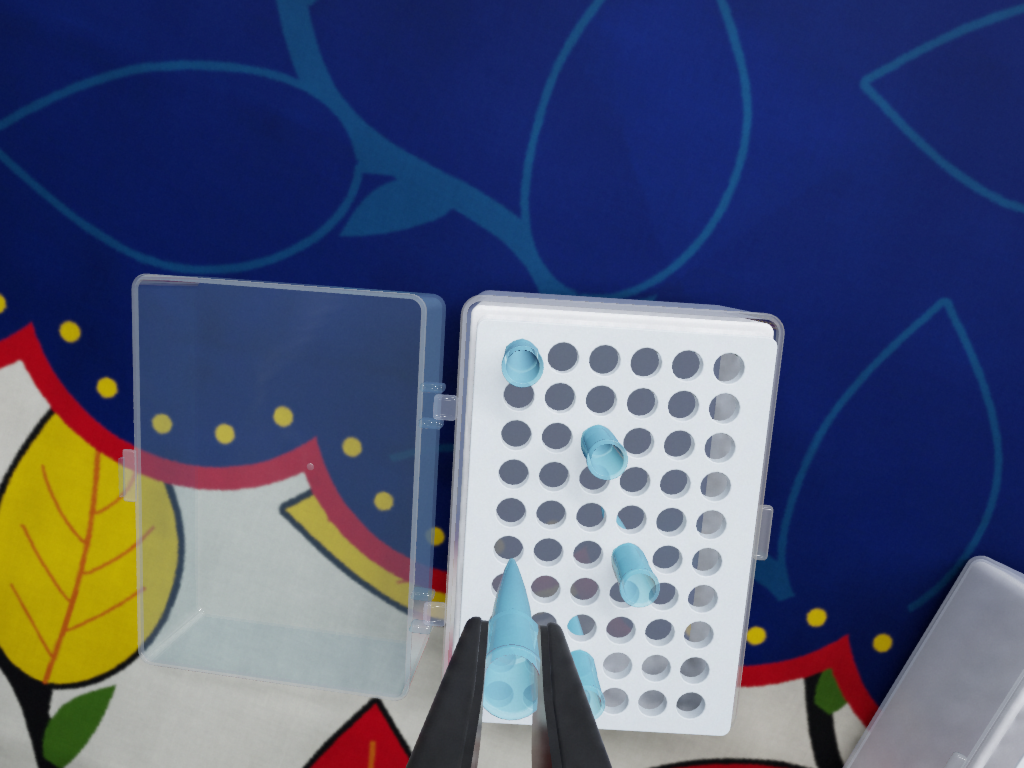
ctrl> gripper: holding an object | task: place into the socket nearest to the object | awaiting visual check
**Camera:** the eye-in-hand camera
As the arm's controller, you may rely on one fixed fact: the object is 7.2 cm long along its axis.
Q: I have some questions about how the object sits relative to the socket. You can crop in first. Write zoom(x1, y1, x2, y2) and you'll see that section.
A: zoom(410, 440, 630, 660)
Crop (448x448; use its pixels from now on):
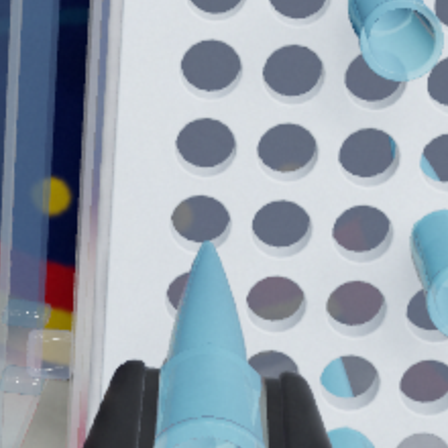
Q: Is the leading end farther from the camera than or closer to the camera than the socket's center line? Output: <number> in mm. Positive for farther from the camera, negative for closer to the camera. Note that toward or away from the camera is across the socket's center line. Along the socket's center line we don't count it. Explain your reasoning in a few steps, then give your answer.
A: Leading end at (207, 247), socket at (205, 148)
Gap along the axis ≈ 32.6 mm
Pushed straight in, it lands at (206, 148)
Its miss has a component of 0.1 px closer to the camera
Scale that way ≈ 7.41 px/mm
Offset = 0.1 / 7.41 = 0.0 mm
Answer: 0.0
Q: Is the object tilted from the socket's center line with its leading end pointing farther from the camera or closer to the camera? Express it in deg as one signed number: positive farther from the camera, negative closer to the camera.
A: 10
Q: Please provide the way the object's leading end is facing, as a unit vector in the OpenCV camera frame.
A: [0.00, 0.00, 1.00]
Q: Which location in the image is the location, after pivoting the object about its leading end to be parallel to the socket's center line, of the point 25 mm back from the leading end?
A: (207, 351)
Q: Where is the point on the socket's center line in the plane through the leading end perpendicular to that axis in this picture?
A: (205, 247)
